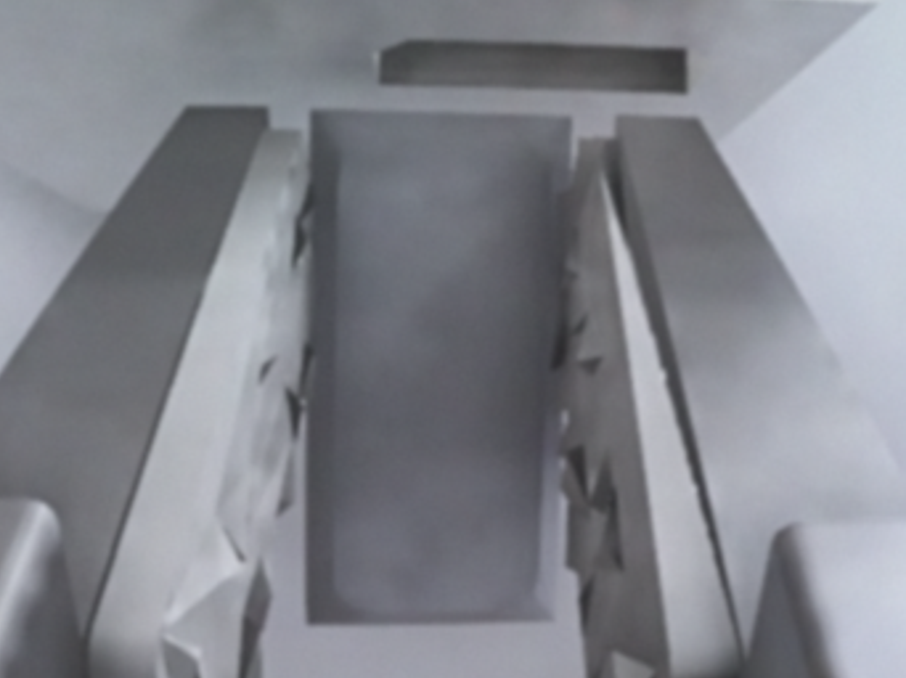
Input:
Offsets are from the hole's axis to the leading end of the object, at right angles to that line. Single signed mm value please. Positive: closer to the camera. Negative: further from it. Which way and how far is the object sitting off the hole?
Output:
-2.2
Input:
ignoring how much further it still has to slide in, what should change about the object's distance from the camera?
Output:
make it closer
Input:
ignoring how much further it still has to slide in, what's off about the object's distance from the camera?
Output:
it's too far
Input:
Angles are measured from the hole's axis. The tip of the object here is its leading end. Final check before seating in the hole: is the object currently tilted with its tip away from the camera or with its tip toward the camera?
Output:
It is tilted with its tip 10° toward the camera.
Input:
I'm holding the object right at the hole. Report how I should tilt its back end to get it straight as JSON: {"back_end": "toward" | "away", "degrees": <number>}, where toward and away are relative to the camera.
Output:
{"back_end": "toward", "degrees": 10}
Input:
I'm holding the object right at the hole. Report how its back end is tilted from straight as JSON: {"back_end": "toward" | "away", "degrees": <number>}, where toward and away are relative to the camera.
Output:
{"back_end": "away", "degrees": 10}
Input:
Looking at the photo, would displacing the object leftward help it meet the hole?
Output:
No
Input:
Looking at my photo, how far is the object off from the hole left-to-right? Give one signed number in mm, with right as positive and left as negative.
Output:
-5.4 mm
